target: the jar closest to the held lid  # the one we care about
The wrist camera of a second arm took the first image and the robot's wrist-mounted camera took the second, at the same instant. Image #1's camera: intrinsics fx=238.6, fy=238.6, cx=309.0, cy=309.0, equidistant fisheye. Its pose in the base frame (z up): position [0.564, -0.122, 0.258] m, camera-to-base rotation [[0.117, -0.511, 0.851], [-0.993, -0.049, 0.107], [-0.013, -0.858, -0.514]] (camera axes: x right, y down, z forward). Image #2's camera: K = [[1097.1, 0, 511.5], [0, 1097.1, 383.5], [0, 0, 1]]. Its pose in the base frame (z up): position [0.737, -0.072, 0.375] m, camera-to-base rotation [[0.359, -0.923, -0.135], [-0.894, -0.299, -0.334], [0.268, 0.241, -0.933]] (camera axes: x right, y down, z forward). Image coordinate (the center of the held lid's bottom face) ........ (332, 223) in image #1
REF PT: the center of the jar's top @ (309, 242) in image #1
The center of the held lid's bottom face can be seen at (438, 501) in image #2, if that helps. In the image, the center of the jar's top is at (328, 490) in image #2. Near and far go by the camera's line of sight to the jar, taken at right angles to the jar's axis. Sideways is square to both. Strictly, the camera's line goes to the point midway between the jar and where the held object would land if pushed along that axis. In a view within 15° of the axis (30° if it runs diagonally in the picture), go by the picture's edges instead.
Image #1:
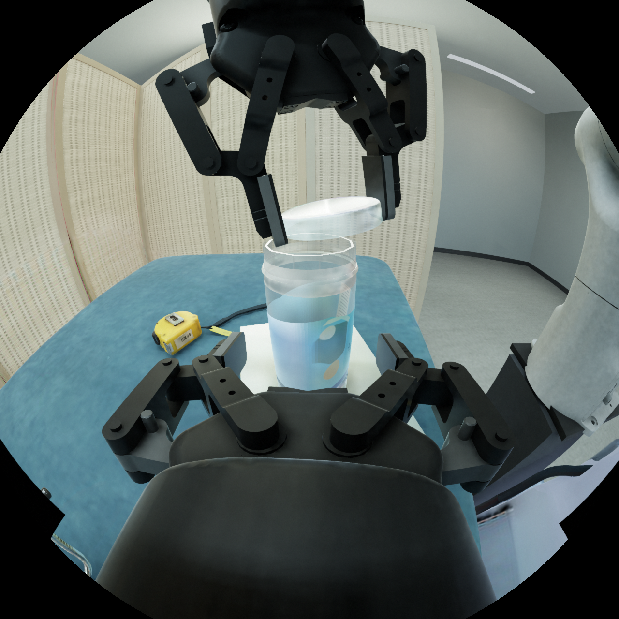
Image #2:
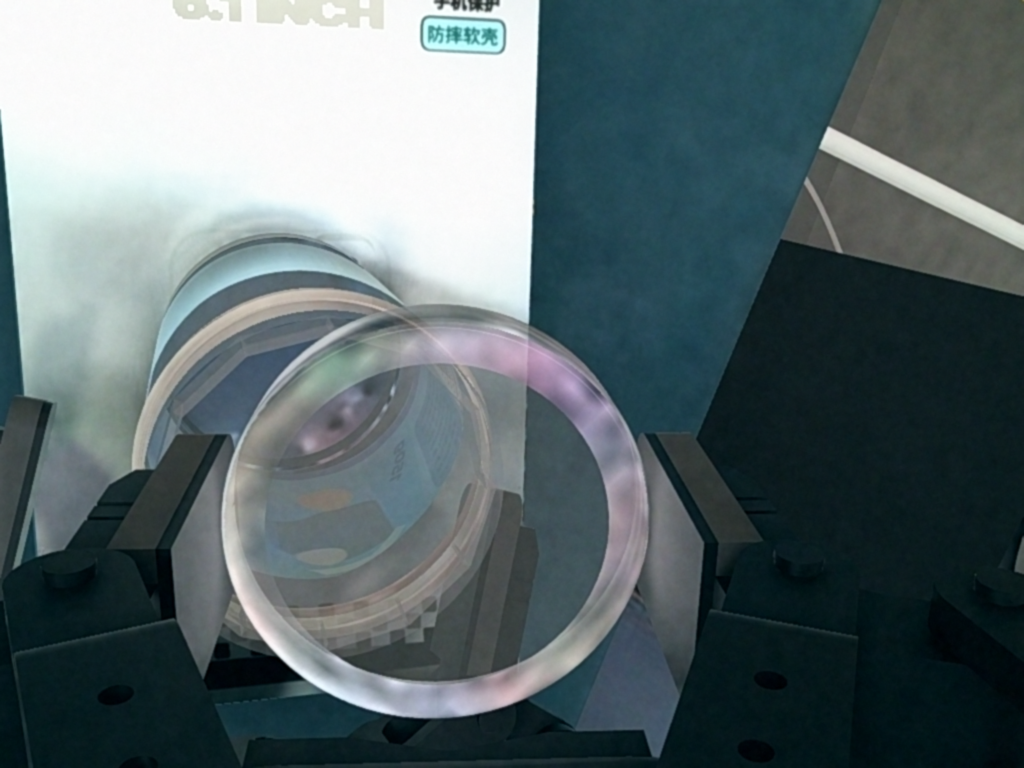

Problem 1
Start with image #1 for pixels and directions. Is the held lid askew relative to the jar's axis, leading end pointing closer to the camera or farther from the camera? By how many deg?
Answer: 3 degrees farther
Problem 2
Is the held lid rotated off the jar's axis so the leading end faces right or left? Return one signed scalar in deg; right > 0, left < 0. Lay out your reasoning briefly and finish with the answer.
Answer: Leading end at (332, 223)
10 mm back along its center line: (329, 206)
If it were straight, that would be at (333, 206)
The difference has a component of 3.2 px left
At about 1.83 px/mm, that's 3.2 / 1.83 = 1.7 mm
Its back end leans asin(1.7 / 10) = 10° that way, so its leading end points right
Answer: 10
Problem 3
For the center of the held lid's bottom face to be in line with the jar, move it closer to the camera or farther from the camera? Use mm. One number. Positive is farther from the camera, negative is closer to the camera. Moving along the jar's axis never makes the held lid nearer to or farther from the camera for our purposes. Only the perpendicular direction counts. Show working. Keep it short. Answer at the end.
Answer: Image #1: leading end at (332, 223), jar at (309, 242)
Image #2: leading end at (438, 501), jar at (328, 490)
Let g be the gap along the axis, d the offset away from image #1's camera, and s the offset to the right in image #1
s ≈ 13.2 mm
In image #1 it looks 10.4 mm out along the axis: 0.97 g + 0.25 d - 0.01 s = 10.4
In image #2 it looks 6.4 mm out along the axis: 0.35 g - 0.79 d + 0.51 s = 6.4
Solving: g = 9.6 mm, d = 4.7 mm
Answer: -4.7
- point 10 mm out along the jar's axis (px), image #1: (308, 224)
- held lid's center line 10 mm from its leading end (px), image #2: (439, 528)
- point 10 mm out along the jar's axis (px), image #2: (337, 514)
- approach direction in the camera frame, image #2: [-0.27, -0.24, 0.93]
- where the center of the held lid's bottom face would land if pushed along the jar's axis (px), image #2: (424, 478)
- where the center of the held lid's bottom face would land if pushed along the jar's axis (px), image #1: (332, 240)
